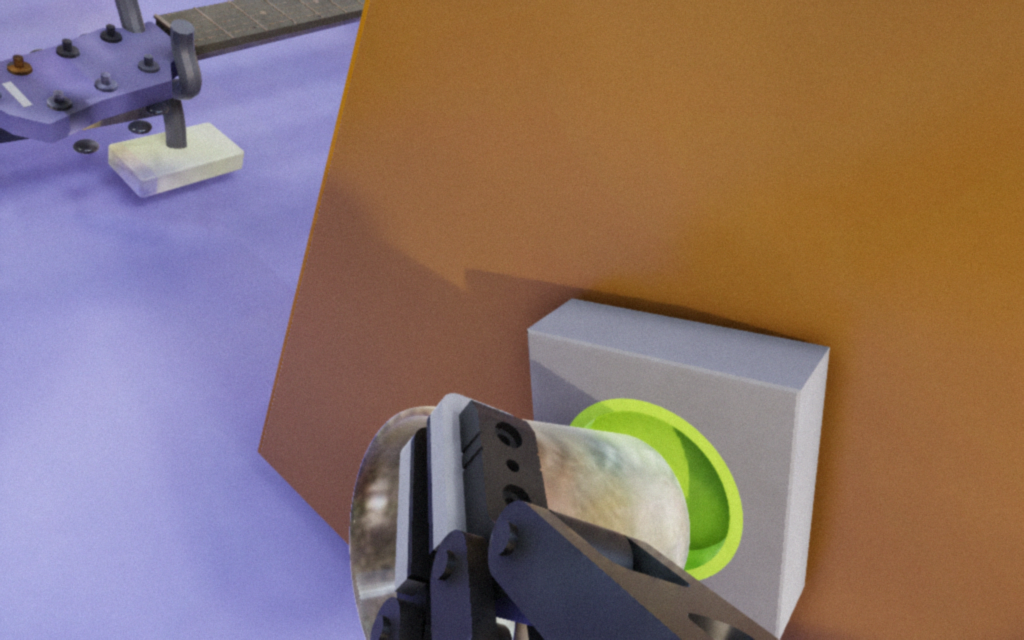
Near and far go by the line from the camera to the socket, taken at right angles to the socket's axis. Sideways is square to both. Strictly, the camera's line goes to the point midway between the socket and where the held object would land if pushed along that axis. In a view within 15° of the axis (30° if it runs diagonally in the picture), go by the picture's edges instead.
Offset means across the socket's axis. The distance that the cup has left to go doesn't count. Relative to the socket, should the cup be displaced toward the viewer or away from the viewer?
Away from the viewer
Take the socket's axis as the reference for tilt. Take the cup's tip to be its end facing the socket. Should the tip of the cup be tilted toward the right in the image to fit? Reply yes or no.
no
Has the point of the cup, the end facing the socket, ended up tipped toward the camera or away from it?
Away from it
